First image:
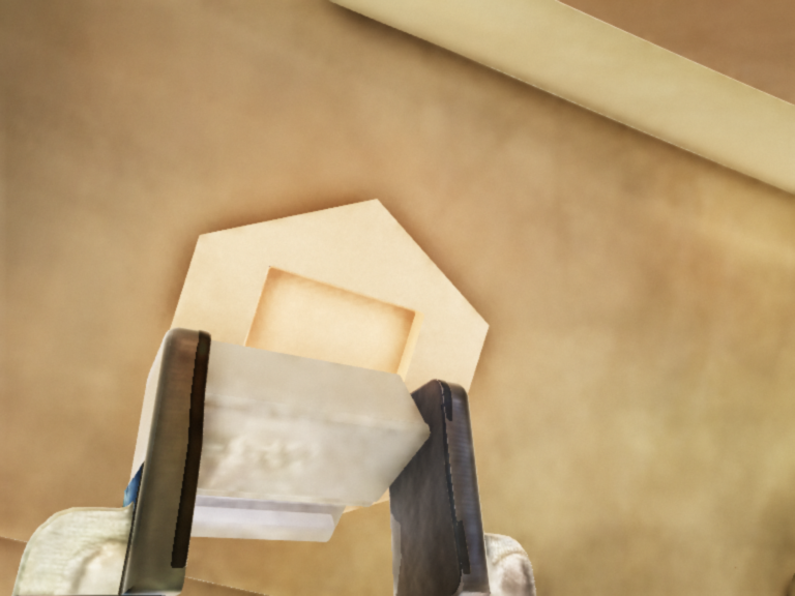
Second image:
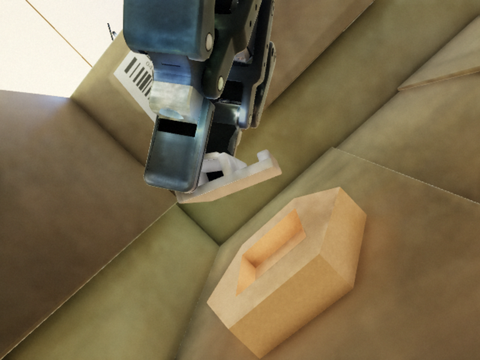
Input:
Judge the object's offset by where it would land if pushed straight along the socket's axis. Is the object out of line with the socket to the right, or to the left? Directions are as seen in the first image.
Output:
left
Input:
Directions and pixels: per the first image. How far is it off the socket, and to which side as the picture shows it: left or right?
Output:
13.1 mm to the left
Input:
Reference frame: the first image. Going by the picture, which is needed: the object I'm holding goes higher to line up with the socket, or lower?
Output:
higher
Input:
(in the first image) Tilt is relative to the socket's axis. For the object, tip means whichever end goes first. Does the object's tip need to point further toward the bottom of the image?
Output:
Yes
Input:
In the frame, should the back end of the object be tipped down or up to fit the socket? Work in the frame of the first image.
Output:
up
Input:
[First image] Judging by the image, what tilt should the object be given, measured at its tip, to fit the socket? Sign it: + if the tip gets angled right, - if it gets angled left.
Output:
8°
